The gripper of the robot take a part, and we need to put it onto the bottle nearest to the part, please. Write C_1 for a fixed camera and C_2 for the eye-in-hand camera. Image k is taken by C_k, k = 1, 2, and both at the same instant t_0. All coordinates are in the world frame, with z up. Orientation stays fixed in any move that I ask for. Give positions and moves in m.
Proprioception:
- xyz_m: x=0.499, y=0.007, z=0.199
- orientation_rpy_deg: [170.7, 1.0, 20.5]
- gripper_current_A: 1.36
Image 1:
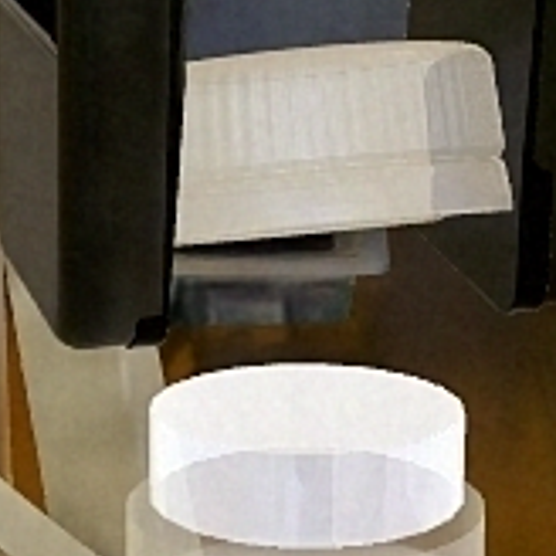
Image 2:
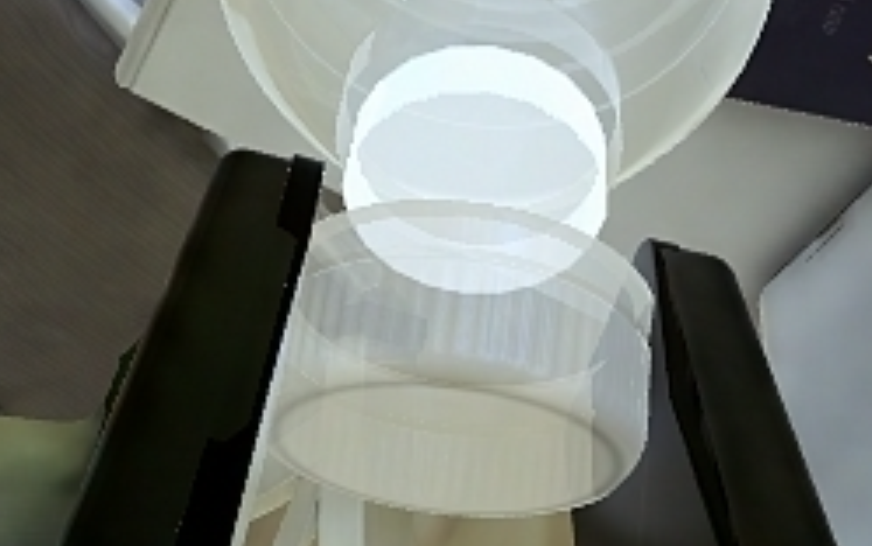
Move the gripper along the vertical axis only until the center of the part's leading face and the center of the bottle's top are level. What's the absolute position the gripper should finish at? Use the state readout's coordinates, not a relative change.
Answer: x=0.499, y=0.007, z=0.187
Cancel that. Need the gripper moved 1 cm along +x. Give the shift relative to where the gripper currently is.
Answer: x=0.010, y=0.000, z=0.000
